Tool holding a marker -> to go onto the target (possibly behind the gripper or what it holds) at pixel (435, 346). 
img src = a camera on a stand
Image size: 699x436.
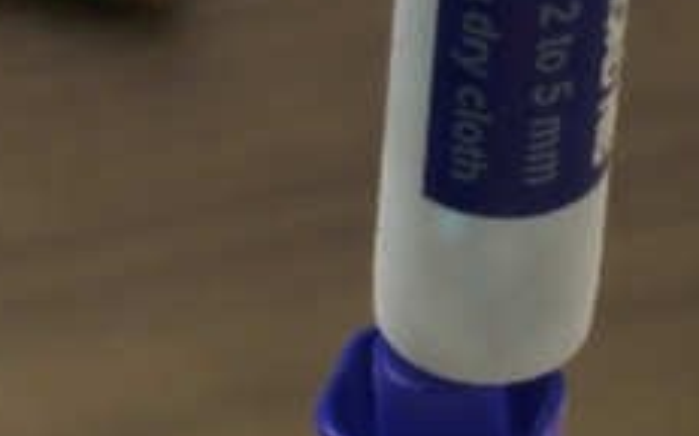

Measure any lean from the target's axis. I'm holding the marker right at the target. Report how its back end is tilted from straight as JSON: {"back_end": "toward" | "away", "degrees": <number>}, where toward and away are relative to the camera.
{"back_end": "away", "degrees": 3.6}

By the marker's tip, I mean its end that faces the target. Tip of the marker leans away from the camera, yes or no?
No

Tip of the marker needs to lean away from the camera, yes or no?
Yes

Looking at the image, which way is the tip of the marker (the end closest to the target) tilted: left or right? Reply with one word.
left

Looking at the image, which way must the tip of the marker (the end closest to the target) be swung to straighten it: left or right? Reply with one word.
right

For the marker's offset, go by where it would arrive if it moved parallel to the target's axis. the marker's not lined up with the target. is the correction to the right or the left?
to the left

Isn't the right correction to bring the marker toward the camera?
Yes

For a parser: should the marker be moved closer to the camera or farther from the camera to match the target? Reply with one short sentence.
It should be moved closer to the camera.
